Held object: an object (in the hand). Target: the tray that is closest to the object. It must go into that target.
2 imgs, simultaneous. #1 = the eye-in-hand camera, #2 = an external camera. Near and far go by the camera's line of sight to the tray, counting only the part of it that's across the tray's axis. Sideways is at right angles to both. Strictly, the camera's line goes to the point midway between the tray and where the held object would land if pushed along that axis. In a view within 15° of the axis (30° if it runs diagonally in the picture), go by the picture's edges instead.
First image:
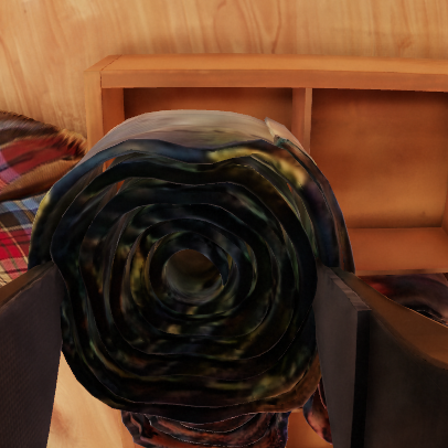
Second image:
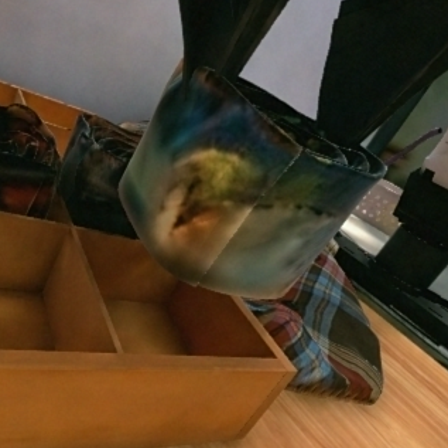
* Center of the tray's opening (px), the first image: [203, 184]
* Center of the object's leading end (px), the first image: [200, 220]
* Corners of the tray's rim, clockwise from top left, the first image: [100, 87], [306, 86], [296, 272], [113, 269]
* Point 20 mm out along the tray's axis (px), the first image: [201, 203]
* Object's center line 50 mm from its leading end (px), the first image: [193, 280]
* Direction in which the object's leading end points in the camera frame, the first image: [0.02, -0.24, 0.97]
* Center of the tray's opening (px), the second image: [169, 289]
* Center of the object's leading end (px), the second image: [201, 232]
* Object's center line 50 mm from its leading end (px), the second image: [263, 137]
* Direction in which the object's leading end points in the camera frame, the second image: [-0.42, 0.79, 0.44]
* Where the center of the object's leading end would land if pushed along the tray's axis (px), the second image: [168, 288]
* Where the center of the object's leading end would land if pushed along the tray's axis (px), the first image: [204, 186]
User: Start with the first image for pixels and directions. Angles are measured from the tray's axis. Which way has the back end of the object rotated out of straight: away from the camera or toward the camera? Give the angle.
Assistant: Toward the camera, 5°
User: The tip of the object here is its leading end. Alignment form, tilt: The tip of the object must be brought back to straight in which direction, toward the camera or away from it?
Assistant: The tip must be brought back 5° toward the camera.
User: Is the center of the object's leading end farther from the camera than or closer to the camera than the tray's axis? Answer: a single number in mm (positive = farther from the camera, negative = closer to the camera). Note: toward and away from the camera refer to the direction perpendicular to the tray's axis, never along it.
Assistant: 0.6
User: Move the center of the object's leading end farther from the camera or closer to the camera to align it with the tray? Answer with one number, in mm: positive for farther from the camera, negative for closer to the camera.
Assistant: -0.6
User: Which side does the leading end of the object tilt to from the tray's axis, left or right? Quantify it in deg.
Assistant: 0°
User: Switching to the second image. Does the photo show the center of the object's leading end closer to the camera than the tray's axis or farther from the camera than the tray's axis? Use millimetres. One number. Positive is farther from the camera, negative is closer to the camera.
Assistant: 0.3
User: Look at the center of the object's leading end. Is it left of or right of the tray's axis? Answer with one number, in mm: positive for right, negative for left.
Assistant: -0.7
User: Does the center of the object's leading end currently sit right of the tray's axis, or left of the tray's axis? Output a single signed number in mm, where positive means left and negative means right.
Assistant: 0.7
